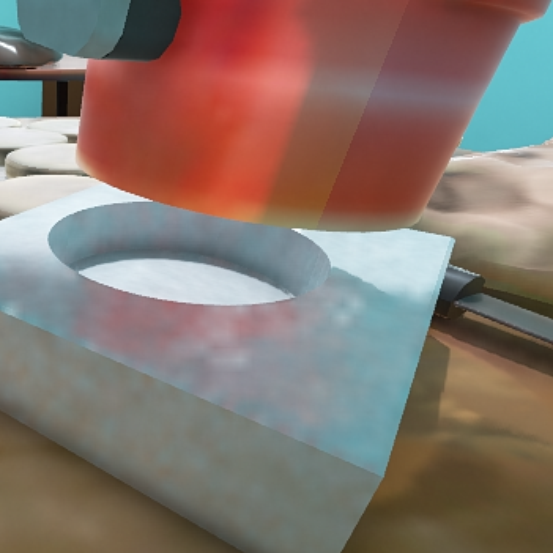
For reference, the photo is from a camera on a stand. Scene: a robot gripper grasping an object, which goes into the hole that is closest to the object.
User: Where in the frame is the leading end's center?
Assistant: (233, 176)
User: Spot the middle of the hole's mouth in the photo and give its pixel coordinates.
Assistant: (181, 241)
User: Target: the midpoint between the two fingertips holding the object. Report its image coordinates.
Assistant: (133, 64)
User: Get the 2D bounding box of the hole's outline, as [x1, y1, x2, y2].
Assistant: [47, 201, 331, 305]
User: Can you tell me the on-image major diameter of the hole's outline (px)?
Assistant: 285 px
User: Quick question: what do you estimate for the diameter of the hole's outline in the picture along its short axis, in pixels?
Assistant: 99 px
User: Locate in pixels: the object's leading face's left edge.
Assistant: (80, 151)
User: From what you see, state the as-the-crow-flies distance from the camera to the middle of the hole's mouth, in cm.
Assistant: 13.6 cm
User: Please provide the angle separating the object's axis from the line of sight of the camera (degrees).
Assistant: 80°
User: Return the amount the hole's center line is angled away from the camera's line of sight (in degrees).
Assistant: 70°
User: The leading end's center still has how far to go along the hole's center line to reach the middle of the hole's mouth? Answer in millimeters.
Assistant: 21.2 mm
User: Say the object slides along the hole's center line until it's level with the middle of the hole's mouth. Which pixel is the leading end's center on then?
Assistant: (212, 271)
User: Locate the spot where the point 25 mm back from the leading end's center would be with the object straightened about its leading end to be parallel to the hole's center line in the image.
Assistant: (265, 32)
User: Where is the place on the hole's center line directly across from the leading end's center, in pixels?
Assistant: (196, 156)
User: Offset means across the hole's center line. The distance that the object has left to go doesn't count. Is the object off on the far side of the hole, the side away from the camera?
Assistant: No
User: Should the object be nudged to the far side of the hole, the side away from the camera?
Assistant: Yes
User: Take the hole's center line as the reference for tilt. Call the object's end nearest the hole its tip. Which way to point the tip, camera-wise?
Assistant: Away from the camera.
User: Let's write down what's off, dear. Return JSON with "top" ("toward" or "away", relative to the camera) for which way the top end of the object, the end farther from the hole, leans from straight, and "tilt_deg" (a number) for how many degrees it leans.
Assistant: {"top": "away", "tilt_deg": 2}
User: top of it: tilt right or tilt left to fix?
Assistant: left
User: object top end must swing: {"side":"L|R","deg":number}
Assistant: {"side":"L","deg":4}
